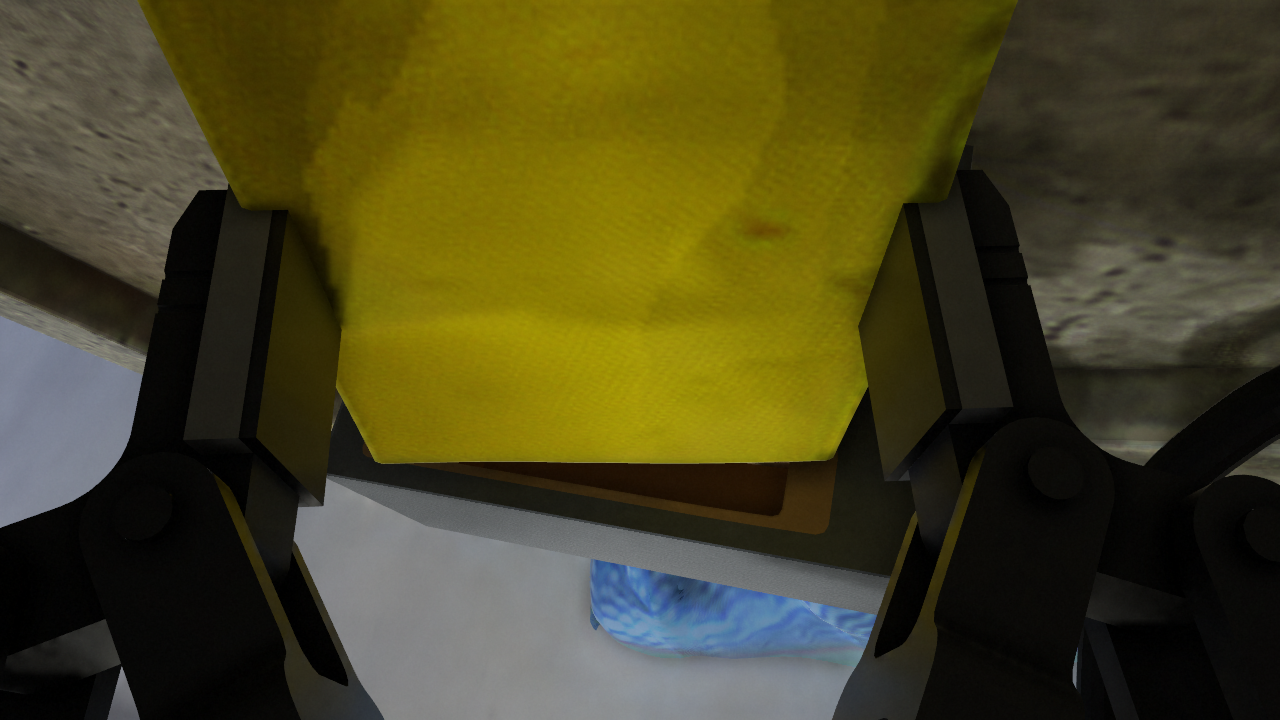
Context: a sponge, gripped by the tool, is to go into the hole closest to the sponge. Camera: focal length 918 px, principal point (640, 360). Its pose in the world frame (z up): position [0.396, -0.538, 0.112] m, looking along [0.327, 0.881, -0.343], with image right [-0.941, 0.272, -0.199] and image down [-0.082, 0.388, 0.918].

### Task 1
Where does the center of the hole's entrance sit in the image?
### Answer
(584, 438)
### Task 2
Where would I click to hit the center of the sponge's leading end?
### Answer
(604, 426)
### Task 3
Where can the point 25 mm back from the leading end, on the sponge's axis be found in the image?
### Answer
(602, 342)
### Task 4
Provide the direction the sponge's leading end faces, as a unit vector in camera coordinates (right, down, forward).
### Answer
[-0.02, 0.55, 0.84]
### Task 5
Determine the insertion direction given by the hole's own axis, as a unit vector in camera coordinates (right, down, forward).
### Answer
[0.27, 0.39, 0.88]
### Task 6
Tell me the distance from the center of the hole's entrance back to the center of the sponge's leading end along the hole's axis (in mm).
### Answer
15.4
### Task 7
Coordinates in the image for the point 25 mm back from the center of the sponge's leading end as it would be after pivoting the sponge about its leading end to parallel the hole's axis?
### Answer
(550, 369)
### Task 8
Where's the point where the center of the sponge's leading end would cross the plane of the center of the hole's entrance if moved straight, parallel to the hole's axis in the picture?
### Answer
(629, 453)
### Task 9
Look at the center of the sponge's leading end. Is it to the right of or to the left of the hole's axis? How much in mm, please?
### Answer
8.8 mm right
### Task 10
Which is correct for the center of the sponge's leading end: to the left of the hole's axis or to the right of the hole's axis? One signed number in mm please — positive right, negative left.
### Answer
8.8
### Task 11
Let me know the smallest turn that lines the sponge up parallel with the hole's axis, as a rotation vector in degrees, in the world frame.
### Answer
[-13, 0, 15]
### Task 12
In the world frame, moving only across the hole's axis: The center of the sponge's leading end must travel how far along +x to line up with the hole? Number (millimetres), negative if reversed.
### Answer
9.4
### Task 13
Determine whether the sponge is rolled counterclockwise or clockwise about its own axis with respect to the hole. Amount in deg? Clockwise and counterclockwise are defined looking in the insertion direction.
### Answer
16° counterclockwise
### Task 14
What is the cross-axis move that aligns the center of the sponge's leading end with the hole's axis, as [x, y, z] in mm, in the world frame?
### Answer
[9.4, 0.0, -1.8]
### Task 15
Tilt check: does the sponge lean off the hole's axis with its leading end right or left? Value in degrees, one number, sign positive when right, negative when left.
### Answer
-17
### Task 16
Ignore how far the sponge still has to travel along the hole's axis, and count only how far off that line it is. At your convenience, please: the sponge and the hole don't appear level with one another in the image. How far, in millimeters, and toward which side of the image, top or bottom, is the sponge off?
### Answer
Toward the bottom, 3.7 mm
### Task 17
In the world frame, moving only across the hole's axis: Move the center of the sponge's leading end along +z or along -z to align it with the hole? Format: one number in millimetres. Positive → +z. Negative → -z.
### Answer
-1.8
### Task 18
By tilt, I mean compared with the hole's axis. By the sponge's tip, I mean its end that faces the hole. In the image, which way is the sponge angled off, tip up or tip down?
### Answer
Tip down
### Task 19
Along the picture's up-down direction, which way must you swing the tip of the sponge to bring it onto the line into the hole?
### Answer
Upward
